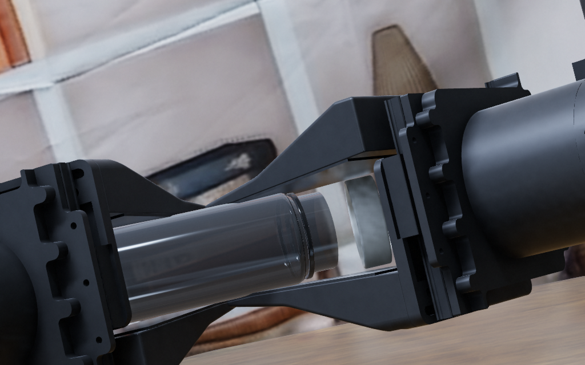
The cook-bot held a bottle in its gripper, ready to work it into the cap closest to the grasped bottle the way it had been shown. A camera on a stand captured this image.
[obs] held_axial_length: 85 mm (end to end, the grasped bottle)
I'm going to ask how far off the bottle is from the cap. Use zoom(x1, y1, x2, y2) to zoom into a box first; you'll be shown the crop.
zoom(80, 25, 420, 365)
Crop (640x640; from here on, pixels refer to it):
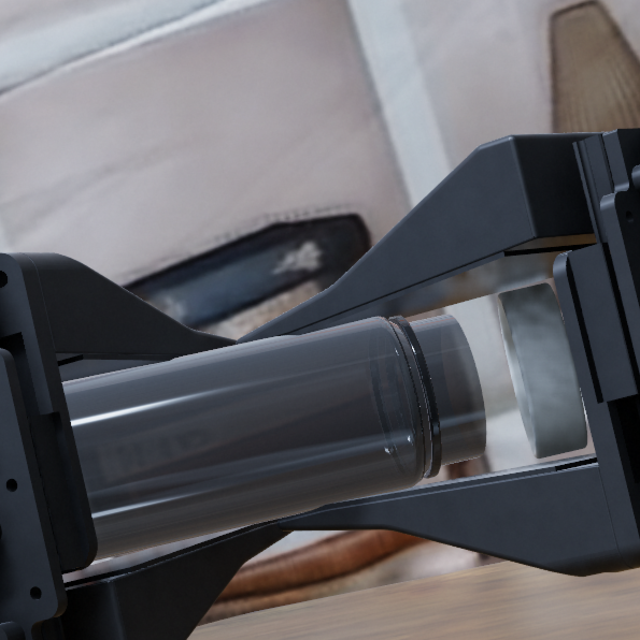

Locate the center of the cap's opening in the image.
(516,376)

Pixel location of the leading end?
(463,385)

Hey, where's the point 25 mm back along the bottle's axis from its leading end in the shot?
(346,411)

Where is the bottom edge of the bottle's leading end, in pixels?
(479,457)

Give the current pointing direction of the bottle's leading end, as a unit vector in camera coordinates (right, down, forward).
[0.96, -0.21, 0.21]

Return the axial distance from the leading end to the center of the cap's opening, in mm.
12

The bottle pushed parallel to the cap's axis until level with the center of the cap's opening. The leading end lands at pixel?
(517,373)

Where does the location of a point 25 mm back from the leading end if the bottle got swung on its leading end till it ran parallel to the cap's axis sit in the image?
(345,412)

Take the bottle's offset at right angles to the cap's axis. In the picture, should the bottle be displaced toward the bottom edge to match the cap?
Yes

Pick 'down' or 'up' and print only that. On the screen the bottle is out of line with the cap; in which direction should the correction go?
down

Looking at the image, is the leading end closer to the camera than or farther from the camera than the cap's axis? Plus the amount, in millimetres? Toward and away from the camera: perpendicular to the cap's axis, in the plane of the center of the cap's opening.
Hard to tell from this view: somewhere between 12 mm closer and 3 mm farther. A closer look or another angle would help.

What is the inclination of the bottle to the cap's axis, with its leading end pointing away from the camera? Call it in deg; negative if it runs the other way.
11

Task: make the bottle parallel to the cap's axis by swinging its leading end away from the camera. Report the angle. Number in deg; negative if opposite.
-11

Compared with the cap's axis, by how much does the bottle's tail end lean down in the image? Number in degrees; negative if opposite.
0
